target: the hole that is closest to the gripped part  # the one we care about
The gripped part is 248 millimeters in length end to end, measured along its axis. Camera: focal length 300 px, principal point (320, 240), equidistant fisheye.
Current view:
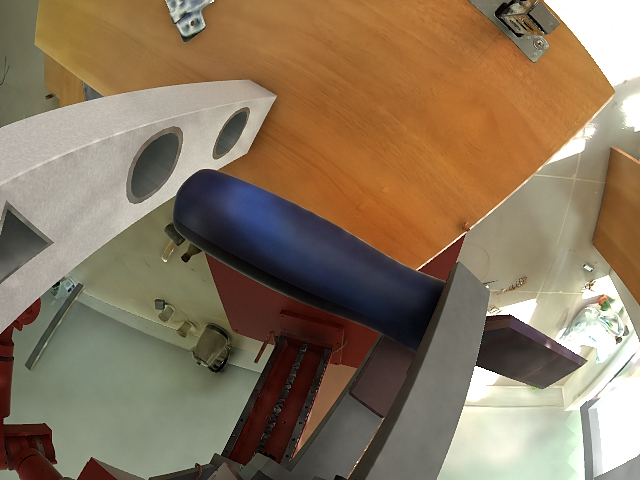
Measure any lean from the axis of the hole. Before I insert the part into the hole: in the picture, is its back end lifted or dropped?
Lifted
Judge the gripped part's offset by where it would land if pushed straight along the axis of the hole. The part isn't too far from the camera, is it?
No, it isn't.
